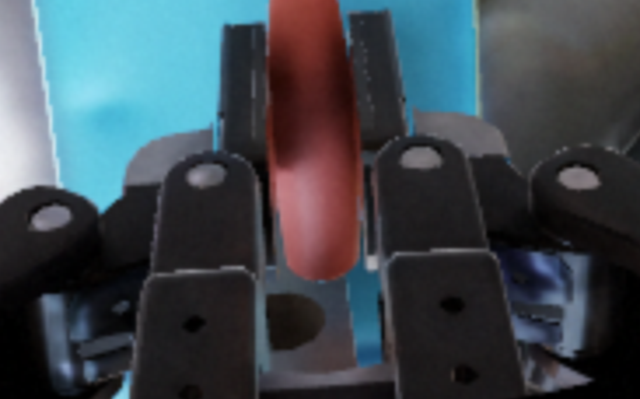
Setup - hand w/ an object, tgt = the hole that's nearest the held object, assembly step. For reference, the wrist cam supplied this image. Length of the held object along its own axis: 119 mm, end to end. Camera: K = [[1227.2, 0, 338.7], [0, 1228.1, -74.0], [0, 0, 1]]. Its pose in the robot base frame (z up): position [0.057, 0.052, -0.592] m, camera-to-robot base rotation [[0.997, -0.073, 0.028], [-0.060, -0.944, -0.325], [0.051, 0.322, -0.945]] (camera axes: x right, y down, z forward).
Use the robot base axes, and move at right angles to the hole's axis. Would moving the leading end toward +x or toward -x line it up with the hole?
-x
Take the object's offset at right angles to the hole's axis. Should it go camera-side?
Yes.
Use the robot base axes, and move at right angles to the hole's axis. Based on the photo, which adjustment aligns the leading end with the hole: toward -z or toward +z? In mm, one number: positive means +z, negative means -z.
3.1
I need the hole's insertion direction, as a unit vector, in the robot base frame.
[0.00, -1.00, 0.00]
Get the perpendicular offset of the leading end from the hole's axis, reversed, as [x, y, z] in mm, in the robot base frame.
[-7.7, 0.0, 3.1]
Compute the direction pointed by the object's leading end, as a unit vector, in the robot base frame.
[-0.01, -1.00, 0.01]
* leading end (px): (323, 267)
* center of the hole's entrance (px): (279, 321)
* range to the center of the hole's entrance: 21.0 cm
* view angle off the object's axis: 56°
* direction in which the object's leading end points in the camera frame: [0.06, 0.95, 0.31]
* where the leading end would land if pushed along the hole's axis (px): (326, 305)
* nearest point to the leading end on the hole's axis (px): (276, 282)
